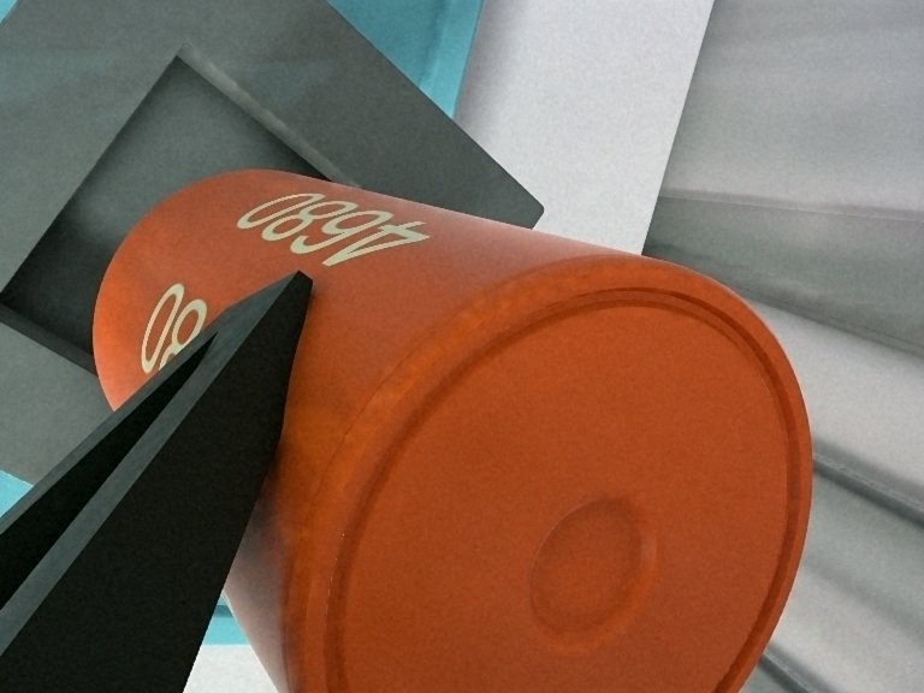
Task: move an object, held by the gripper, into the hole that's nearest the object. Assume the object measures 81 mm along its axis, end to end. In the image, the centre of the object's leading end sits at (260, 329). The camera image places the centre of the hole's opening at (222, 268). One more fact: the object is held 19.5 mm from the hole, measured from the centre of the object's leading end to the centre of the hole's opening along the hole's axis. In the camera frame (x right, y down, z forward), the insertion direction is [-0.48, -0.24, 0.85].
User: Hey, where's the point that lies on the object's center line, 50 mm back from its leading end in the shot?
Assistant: (411, 438)

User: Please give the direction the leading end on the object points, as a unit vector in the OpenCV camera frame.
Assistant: [-0.49, -0.24, 0.84]

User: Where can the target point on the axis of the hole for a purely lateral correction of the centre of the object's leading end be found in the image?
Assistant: (257, 291)

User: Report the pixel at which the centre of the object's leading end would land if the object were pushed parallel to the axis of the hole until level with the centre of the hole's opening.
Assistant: (225, 302)

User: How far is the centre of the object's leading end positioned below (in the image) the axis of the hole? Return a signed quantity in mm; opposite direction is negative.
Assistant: 5.7

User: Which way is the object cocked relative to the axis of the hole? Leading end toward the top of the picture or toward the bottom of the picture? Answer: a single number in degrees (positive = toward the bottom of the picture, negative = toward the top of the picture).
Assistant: 0.0

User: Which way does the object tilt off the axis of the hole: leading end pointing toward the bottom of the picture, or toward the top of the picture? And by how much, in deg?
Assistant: 0.0°

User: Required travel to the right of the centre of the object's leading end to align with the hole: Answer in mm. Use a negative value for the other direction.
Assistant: -0.1

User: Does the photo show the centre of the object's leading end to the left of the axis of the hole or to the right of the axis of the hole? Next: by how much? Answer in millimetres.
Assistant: right, 0.1 mm

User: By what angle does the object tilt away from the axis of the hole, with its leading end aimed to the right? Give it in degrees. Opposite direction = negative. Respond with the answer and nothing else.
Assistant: -1.0

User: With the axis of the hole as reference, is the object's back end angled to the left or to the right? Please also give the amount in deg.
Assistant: right, 1.0°
